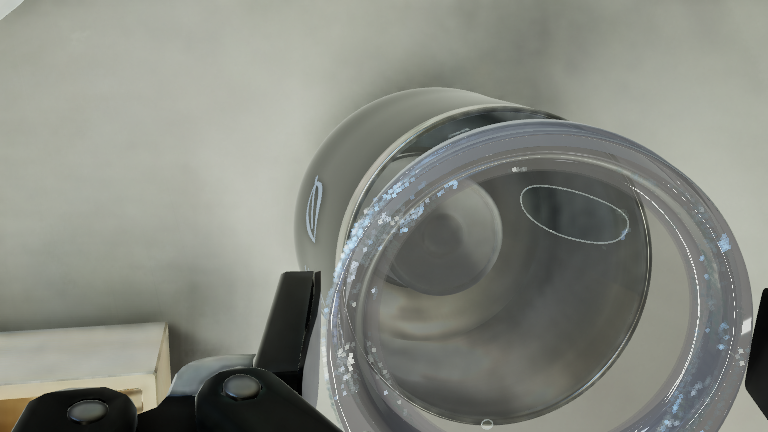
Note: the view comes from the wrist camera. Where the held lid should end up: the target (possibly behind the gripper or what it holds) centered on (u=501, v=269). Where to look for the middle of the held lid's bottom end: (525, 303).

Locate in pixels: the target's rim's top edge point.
(504, 110)
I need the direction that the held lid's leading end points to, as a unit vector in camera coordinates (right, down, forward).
[0.00, -0.32, 0.95]
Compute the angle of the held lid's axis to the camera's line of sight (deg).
26.2°
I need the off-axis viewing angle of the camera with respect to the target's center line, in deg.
20.9°
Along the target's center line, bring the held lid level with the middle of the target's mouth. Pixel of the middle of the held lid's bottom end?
(467, 264)
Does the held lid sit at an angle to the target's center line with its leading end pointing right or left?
Right
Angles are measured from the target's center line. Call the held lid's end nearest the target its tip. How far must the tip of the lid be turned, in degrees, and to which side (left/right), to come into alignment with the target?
9.8 degrees, left
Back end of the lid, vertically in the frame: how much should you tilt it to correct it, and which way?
11.4°, up
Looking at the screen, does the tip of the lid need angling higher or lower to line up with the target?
Lower
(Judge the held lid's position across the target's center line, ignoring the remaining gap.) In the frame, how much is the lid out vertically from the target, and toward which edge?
1.4 mm, toward the top edge
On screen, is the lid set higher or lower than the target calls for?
higher
